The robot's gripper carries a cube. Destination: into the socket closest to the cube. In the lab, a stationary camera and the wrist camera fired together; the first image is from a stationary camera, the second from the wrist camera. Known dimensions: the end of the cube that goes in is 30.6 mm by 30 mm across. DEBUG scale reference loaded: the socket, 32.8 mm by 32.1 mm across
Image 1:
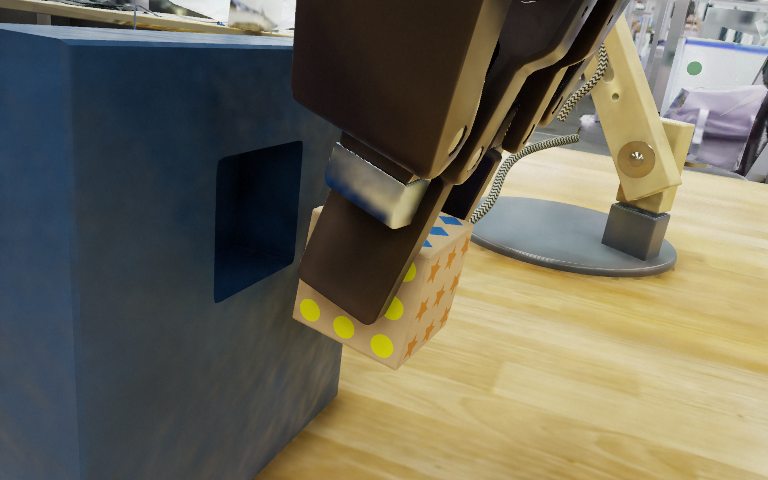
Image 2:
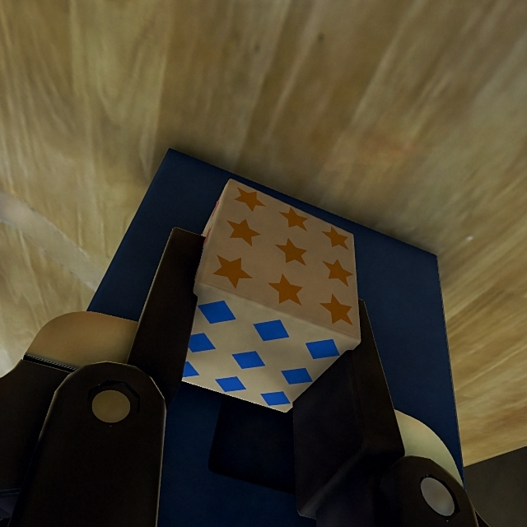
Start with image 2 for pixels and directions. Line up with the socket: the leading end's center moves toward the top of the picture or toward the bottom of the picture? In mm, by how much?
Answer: 14 mm down
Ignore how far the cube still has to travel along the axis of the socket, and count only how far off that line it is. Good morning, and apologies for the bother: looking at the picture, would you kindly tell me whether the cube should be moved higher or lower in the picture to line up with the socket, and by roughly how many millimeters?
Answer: Lower, by 14 mm
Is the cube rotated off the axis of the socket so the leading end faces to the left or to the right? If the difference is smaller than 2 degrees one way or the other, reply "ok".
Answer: Left
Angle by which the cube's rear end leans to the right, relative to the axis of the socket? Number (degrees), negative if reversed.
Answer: 5.0
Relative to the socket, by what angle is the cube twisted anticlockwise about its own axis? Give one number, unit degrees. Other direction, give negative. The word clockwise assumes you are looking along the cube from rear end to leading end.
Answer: 0.9
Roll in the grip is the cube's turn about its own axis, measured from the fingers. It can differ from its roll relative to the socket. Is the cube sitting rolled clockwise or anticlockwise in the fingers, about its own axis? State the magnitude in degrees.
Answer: 0.2 degrees anticlockwise
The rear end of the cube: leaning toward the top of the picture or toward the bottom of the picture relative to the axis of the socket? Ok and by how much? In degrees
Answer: 6.7 degrees up
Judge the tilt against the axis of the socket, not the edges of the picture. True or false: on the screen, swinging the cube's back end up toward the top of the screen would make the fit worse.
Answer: True
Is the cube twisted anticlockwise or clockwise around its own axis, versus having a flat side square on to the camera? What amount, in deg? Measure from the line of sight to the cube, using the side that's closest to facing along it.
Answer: 20.8 degrees anticlockwise
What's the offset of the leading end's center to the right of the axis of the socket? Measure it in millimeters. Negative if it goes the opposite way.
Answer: -17
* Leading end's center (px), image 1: (332, 247)
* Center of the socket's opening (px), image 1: (260, 217)
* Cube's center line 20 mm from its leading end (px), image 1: (400, 278)
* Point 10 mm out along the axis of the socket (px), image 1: (298, 227)
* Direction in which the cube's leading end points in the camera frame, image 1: [-0.85, -0.37, 0.36]
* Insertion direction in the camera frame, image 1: [-0.91, -0.24, 0.35]
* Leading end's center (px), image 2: (230, 338)
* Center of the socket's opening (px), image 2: (286, 417)
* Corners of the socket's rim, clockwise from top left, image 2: (236, 337), (350, 375), (345, 508), (205, 470)
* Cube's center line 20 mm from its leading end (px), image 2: (268, 286)
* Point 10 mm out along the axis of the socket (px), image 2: (304, 404)
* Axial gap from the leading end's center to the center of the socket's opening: 9 mm
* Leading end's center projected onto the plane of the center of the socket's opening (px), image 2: (220, 353)
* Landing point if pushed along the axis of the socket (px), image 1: (301, 239)
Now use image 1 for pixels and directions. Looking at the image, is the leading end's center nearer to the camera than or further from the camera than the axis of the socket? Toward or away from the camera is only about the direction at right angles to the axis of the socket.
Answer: Further
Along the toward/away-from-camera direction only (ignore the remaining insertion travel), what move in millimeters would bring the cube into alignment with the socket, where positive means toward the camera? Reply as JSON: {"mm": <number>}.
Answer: {"mm": 22}
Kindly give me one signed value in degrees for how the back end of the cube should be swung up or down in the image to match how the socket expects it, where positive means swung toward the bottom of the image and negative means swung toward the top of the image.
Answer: -8.3°
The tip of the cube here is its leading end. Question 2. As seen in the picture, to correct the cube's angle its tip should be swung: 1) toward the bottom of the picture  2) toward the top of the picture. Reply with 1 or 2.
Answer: 1
